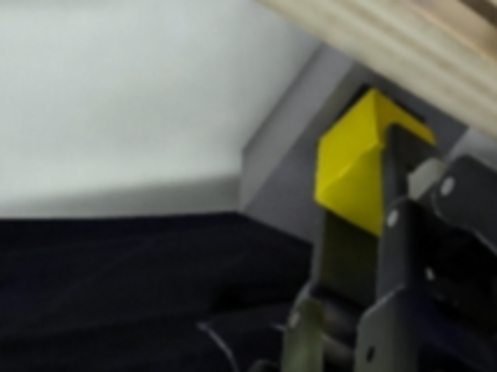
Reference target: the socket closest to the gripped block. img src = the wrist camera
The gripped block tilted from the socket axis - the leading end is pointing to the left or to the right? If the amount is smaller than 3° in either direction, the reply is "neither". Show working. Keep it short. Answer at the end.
Leading end at (375, 135)
20 mm back along its center line: (379, 173)
If it were straight, that would be at (389, 169)
The difference has a component of 10.5 px to the left
At about 3.01 px/mm, that's 10.5 / 3.01 = 3.5 mm
Its rear end leans asin(3.5 / 20) = 10° that way, so its leading end points to the right
Answer: right
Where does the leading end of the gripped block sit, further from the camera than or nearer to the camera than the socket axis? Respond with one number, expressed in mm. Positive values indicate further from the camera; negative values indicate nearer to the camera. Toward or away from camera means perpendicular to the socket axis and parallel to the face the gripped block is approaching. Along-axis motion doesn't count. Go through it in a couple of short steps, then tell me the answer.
Leading end at (375, 135), socket at (371, 132)
Gap along the axis ≈ 5.6 mm
Pushed straight in, it lands at (372, 127)
Its miss has a component of 4.3 px nearer to the camera
Scale that way ≈ 2.18 px/mm
Offset = 4.3 / 2.18 = 2.0 mm
Answer: -2.0
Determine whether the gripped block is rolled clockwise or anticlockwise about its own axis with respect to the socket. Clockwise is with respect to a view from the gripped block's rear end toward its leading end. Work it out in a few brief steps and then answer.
Across its leading end, its midline runs from (349, 160) to (403, 109)
Matched to the socket, that would run from (351, 161) to (400, 107)
So it's rolled about 4° clockwise
Answer: clockwise
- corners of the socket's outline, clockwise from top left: (364, 81), (427, 118), (379, 178), (314, 145)
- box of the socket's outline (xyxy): [314, 81, 427, 178]
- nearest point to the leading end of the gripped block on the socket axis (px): (375, 140)
